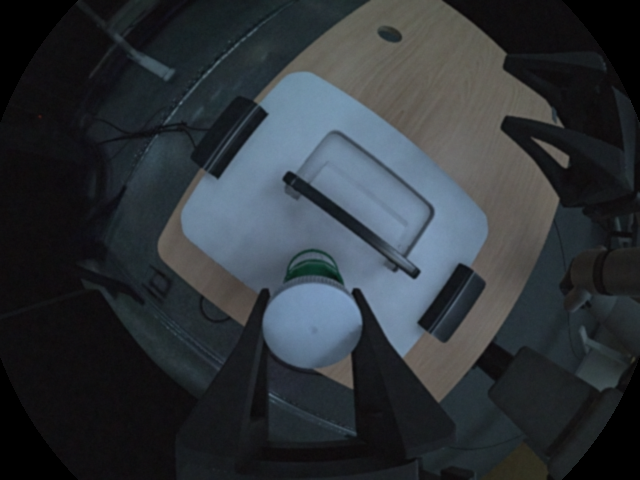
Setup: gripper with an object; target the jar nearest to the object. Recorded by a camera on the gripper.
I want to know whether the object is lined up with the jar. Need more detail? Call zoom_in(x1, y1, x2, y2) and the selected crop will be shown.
zoom_in(210, 240, 380, 410)
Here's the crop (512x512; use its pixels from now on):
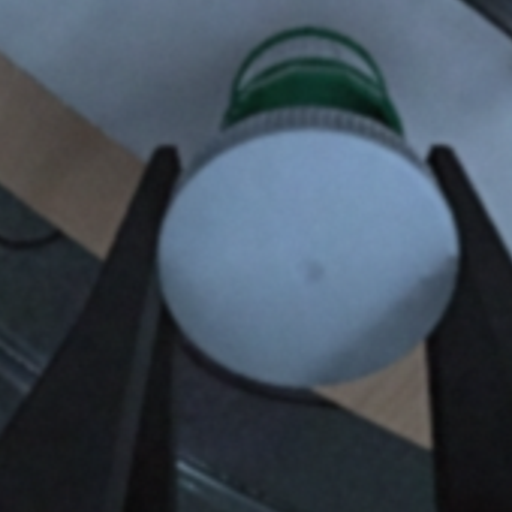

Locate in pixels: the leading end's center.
(307, 241)

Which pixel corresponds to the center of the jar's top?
(313, 164)

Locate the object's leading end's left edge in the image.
(166, 244)

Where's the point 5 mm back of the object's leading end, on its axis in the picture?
(307, 257)

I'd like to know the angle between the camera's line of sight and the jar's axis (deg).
18

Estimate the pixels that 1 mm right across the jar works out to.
5.5

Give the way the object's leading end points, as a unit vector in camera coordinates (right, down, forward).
[-0.06, -0.13, 0.99]

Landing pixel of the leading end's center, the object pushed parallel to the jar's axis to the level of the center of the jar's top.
(305, 178)

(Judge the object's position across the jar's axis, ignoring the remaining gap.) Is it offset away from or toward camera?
Away
